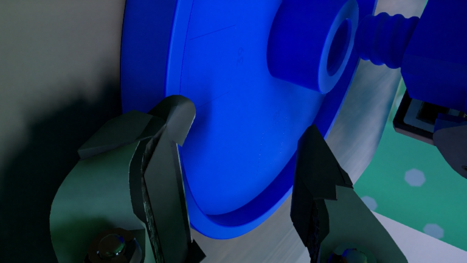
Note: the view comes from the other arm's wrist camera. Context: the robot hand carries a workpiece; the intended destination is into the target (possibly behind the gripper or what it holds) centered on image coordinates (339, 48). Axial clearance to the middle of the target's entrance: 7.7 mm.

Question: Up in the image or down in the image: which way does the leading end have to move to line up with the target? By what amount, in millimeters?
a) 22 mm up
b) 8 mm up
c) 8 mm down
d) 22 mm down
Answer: c
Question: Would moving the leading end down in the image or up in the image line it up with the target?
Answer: Down
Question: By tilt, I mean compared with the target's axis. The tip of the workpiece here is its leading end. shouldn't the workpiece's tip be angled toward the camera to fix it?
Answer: yes
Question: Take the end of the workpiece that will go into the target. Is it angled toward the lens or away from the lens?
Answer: Away from the lens
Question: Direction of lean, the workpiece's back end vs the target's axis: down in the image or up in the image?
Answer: Up
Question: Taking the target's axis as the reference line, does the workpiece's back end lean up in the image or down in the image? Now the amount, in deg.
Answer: Up, 3°
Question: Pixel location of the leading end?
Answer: (361, 34)
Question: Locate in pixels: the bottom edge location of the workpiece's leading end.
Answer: (356, 54)
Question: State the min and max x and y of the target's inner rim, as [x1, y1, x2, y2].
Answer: [326, 19, 350, 75]
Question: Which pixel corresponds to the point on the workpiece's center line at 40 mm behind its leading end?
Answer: (460, 53)
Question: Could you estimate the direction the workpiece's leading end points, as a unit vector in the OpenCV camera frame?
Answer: [-0.75, -0.31, 0.58]
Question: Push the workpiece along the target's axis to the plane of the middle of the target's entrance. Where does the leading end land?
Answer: (345, 30)
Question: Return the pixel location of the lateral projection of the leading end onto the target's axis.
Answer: (355, 52)
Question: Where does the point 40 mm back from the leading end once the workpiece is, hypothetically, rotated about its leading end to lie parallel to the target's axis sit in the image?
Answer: (460, 58)
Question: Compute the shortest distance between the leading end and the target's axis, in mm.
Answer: 8 mm
